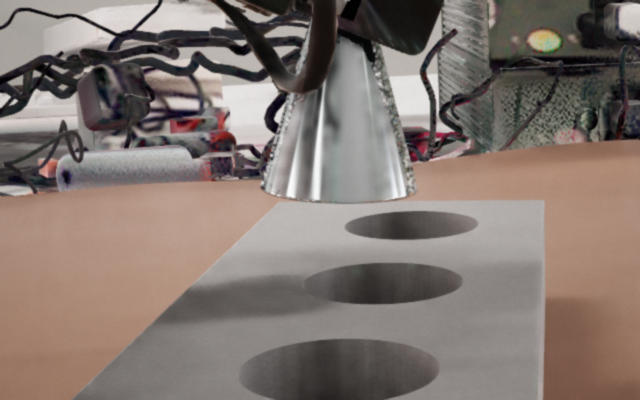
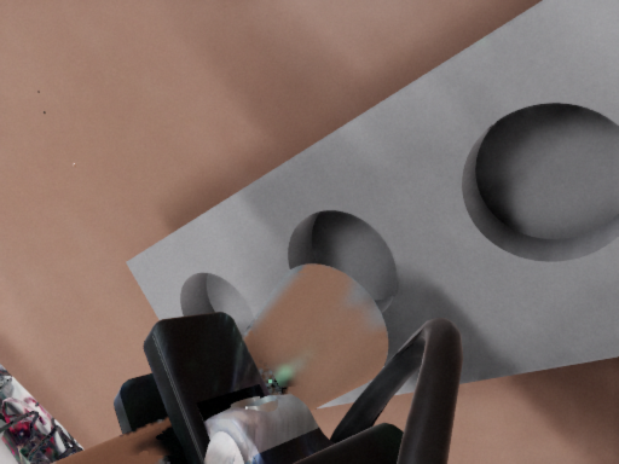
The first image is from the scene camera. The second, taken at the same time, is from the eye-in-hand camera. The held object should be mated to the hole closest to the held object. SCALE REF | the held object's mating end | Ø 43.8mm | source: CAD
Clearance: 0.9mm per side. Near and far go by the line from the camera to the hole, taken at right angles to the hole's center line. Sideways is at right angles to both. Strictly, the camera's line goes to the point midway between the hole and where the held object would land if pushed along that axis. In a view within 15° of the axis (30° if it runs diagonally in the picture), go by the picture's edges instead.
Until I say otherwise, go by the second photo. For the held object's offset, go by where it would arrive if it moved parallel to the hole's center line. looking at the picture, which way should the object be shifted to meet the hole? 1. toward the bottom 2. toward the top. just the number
2

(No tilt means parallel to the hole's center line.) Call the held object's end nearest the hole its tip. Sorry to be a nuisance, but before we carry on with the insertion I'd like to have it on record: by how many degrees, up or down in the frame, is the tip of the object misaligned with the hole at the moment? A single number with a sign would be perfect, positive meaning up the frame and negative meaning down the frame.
-3°

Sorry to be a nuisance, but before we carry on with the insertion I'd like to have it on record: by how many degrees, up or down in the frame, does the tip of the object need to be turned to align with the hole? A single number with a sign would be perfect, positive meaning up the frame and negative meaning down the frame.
+3°
